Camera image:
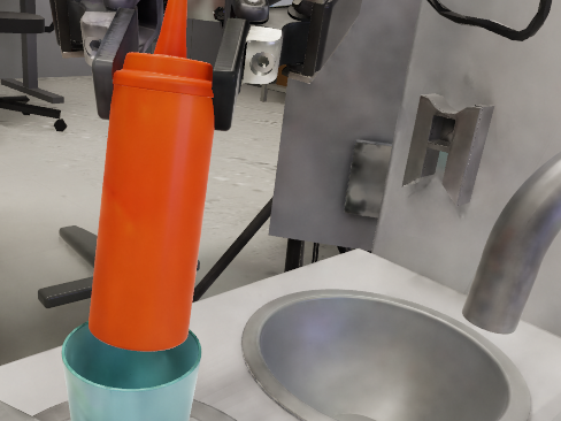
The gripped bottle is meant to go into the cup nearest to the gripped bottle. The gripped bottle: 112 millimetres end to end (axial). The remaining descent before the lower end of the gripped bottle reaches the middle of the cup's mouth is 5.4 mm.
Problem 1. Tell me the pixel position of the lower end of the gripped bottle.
(138, 330)

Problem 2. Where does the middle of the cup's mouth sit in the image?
(132, 347)

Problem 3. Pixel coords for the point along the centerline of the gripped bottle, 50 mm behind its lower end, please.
(154, 191)

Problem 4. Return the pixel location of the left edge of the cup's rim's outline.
(65, 346)

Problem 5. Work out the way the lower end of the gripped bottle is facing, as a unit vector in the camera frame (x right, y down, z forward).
[-0.13, 0.97, 0.23]

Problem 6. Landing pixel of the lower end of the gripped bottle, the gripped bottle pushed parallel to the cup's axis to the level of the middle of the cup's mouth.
(138, 343)

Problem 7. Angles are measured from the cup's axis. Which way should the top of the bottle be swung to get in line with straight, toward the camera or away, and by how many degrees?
Toward the camera, 9°

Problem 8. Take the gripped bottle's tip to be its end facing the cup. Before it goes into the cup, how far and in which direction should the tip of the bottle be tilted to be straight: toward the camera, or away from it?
9° away from the camera

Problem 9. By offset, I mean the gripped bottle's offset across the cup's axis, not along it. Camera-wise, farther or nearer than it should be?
Farther

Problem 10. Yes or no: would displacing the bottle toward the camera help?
Yes

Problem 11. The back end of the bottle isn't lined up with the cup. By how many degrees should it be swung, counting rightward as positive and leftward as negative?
-4°

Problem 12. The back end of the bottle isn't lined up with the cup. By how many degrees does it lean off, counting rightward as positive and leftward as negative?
+4°
